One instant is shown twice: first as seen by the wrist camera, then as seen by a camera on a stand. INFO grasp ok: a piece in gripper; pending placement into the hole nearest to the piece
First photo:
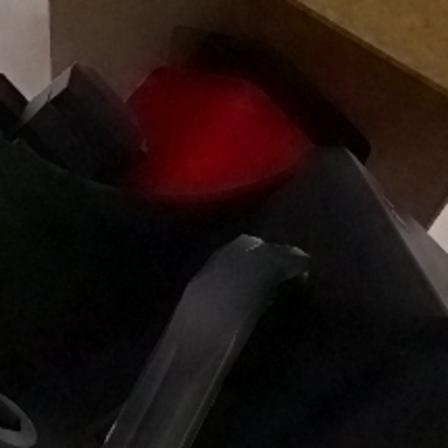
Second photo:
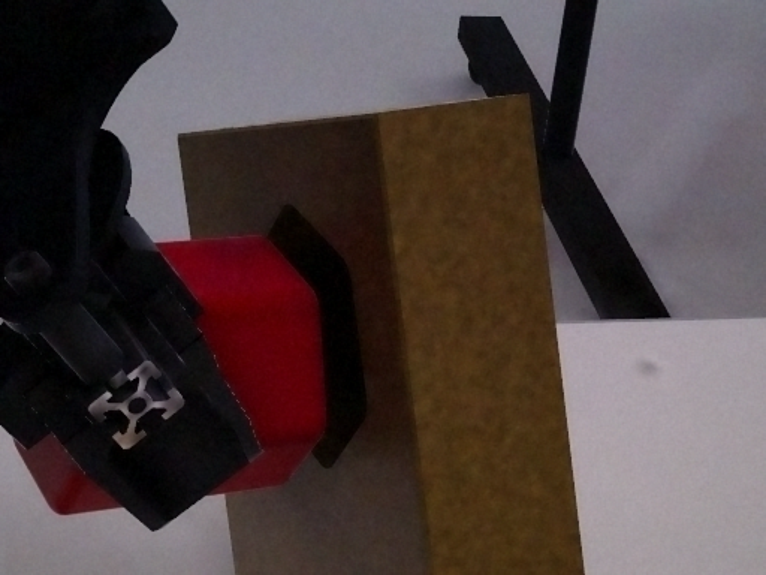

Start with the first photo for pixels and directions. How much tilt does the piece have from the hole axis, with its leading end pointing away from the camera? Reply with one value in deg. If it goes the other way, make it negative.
5
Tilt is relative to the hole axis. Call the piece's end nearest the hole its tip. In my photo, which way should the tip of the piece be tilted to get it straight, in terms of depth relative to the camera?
Toward the camera
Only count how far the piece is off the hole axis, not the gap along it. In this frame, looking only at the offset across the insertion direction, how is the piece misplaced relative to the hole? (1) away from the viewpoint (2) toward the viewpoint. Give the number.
1
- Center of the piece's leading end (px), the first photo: (238, 147)
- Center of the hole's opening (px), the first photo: (260, 118)
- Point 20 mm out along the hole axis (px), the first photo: (196, 199)
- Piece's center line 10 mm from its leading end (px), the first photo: (208, 186)
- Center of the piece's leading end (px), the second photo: (278, 359)
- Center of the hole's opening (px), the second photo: (307, 336)
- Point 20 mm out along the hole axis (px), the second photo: (199, 355)
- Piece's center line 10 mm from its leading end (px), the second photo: (224, 364)
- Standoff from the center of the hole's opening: 5.7 mm
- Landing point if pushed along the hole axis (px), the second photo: (308, 353)
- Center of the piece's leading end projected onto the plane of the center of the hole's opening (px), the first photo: (255, 125)
